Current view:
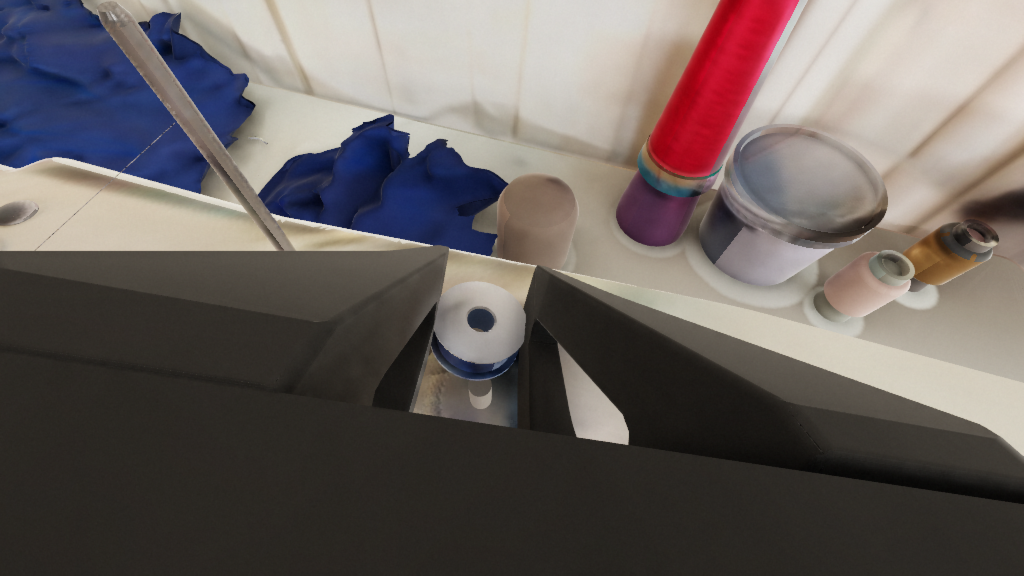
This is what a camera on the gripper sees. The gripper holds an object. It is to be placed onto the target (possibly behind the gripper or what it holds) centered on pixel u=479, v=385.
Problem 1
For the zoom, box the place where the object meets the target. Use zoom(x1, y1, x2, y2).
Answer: zoom(380, 290, 530, 440)
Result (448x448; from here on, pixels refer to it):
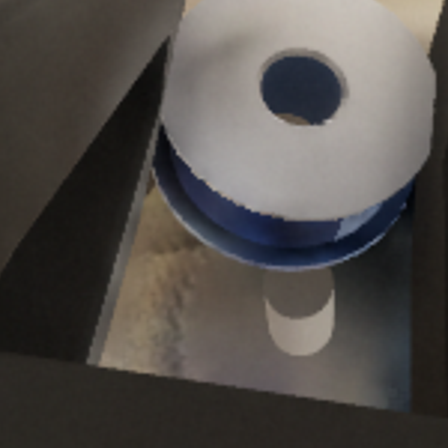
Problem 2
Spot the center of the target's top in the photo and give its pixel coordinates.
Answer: (298, 283)
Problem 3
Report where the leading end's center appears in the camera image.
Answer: (284, 146)
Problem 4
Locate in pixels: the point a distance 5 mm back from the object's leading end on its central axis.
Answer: (294, 113)
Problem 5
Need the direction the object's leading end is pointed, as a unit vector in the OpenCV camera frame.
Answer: [-0.22, 0.59, 0.78]
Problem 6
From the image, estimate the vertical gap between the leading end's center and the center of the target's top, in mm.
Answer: 5.7
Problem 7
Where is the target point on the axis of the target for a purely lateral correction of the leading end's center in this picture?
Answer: (296, 262)
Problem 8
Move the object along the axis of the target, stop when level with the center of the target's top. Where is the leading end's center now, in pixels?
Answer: (286, 173)
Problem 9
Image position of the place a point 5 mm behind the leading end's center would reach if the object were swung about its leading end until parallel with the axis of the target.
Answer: (282, 121)
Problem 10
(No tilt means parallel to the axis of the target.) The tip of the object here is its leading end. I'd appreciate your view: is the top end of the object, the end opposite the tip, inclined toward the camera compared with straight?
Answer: No
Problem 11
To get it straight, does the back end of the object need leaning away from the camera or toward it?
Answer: Toward the camera
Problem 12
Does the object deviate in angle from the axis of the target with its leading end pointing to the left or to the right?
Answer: left
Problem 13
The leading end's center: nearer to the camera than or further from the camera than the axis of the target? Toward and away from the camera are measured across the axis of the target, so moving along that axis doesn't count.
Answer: further
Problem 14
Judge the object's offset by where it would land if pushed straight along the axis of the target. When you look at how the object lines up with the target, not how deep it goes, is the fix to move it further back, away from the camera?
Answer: No
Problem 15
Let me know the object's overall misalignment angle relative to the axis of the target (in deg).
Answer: 13
